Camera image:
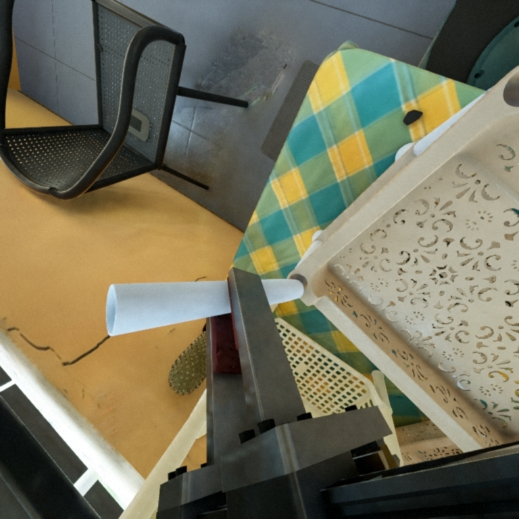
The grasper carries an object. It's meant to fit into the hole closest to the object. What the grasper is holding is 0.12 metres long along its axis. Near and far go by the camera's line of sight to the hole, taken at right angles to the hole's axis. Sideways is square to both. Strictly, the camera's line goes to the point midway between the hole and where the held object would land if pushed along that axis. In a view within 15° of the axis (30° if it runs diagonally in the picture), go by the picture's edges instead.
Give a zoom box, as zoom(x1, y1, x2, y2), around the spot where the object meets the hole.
zoom(230, 250, 330, 350)
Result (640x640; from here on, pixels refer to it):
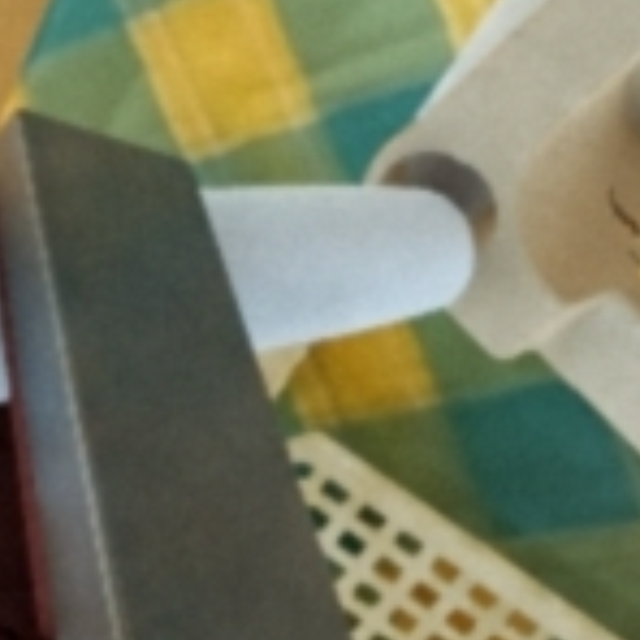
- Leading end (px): (422, 249)
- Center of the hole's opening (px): (435, 208)
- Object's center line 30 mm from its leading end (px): (272, 265)
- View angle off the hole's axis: 27°
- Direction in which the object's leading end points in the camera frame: [0.69, 0.05, 0.72]
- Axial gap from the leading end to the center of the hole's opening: 7.7 mm
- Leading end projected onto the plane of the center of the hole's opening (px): (435, 224)
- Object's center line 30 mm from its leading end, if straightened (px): (360, 371)

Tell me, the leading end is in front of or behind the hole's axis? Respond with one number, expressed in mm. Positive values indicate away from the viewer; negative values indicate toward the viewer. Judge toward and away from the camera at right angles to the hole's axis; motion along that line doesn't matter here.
2.1

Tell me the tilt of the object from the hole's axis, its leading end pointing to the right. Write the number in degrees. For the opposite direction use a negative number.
27

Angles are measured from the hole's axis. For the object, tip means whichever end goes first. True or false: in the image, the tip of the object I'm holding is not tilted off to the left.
True

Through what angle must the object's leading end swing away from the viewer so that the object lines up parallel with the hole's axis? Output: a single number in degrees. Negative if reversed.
-9
